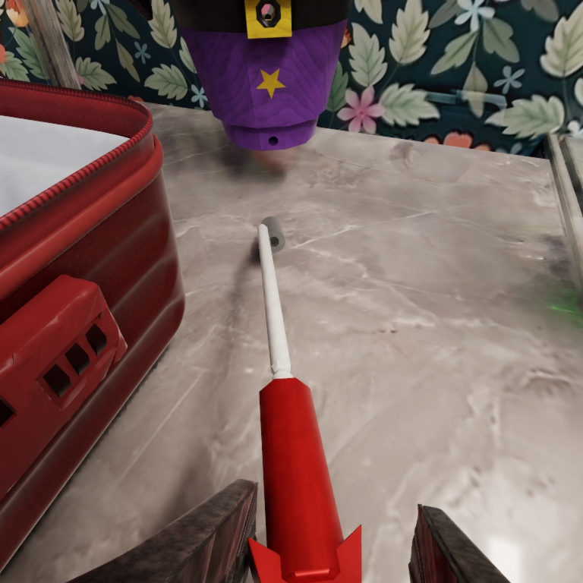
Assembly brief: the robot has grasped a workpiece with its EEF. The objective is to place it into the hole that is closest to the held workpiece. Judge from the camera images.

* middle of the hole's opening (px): (273, 241)
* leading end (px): (261, 225)
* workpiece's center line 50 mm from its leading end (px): (265, 256)
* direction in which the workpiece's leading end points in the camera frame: [-0.11, -0.47, 0.88]
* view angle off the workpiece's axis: 18°
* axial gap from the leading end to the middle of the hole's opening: 3.3 mm
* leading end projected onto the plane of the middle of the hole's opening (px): (261, 223)
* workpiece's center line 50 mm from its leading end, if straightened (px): (265, 251)
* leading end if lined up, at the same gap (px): (274, 243)
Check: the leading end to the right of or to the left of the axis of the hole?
left
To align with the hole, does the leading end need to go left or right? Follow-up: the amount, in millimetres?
right, 5.7 mm
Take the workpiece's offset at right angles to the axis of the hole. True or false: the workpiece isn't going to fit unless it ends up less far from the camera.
False
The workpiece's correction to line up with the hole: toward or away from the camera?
Away
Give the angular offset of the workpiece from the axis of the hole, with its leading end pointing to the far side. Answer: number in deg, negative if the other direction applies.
-3
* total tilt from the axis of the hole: 3°
